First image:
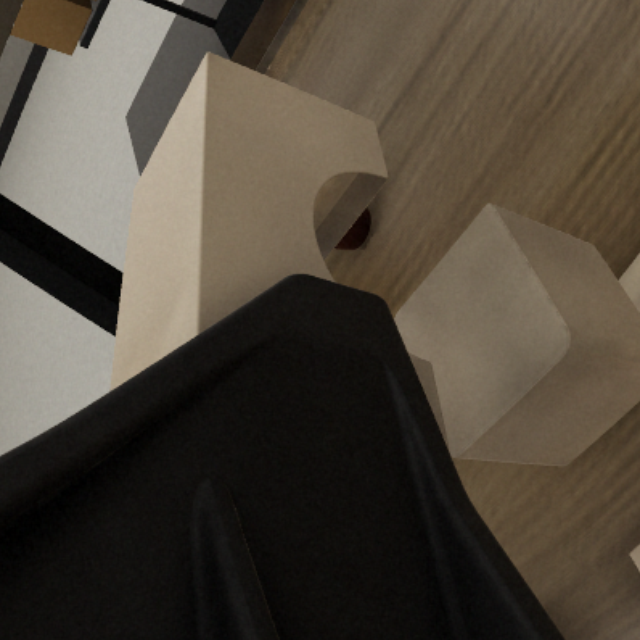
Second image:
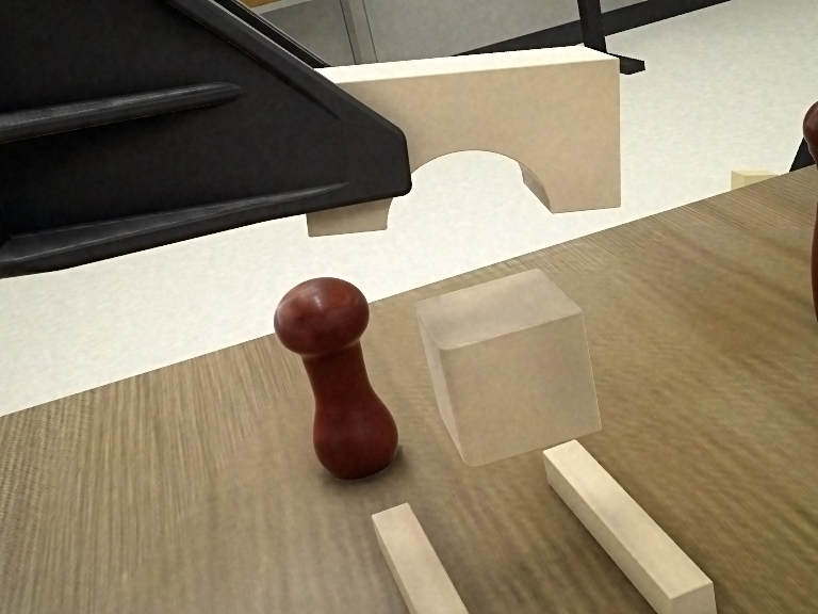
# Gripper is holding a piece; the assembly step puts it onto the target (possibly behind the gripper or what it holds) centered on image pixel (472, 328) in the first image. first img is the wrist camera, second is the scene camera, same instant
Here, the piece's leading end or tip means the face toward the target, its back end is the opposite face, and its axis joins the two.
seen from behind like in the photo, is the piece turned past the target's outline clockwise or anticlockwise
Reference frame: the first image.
clockwise
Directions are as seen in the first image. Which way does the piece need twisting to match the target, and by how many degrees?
Counterclockwise, 6°
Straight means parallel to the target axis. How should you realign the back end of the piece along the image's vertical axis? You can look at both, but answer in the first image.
Tilt it down
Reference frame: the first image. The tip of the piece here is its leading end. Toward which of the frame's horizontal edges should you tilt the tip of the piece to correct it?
Toward the top edge
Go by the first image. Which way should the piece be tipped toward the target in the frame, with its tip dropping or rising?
rising
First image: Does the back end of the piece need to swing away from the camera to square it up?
No
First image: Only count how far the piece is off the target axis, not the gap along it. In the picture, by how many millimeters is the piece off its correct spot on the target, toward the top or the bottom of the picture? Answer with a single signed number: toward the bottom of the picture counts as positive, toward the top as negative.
+4.3 mm
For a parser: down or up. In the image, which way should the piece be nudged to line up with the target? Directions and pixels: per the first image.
up
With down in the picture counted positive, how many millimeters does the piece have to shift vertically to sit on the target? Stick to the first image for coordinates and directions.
-4.3 mm
